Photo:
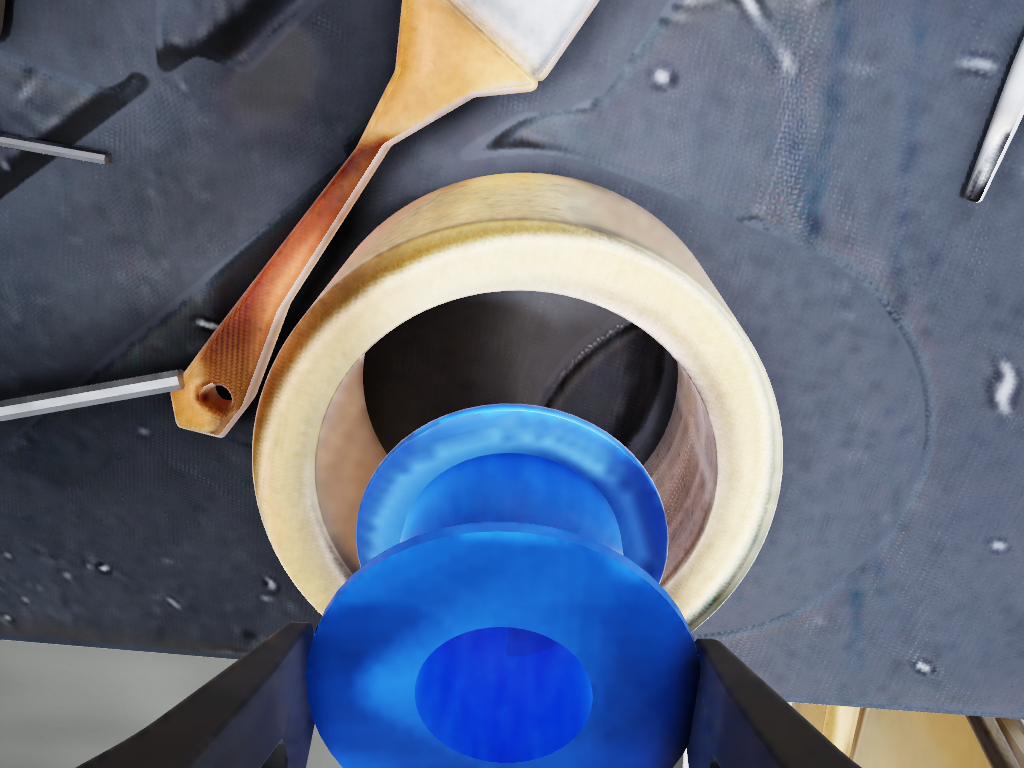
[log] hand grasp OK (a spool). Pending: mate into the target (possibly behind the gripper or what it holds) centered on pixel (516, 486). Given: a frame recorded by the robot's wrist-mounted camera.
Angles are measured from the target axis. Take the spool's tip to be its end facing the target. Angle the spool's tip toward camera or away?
away
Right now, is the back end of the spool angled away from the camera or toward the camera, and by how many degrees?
Away from the camera, 1.5 degrees
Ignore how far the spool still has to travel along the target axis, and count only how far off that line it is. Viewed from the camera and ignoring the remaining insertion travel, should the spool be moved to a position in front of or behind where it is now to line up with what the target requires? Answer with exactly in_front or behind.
behind
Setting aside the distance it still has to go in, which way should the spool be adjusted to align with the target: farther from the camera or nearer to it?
Farther
